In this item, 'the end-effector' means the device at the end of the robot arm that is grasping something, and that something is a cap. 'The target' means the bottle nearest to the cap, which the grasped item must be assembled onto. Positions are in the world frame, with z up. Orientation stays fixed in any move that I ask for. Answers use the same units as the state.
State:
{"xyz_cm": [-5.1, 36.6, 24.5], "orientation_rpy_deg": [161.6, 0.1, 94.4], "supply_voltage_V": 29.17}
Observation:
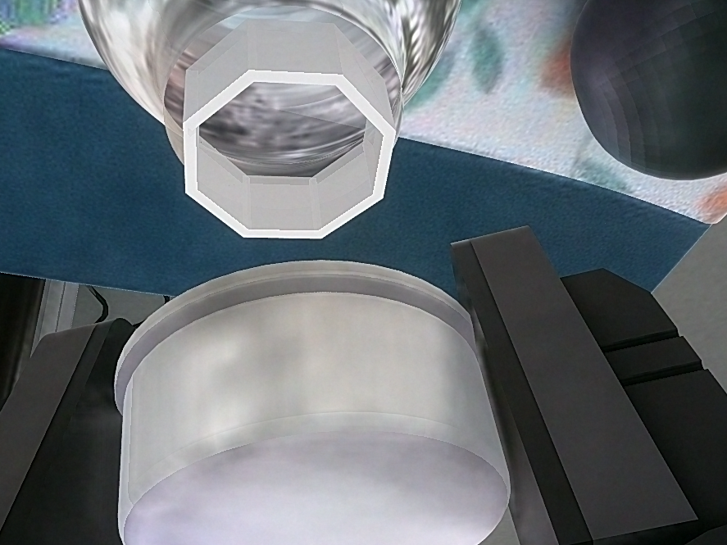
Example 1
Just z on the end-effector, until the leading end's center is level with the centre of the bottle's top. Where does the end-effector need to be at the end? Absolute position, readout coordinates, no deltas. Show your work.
Now at [-5.1, 36.6, 24.5]
Move by [0.0, 0.0, -3.4]
x: -5.1 + 0.0 = -5.1
y: 36.6 + 0.0 = 36.6
z: 24.5 - 3.4 = 21.1
Final answer: [-5.1, 36.6, 21.1]

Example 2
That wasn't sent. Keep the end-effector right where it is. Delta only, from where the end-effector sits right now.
[0.0, 0.0, 0.0]
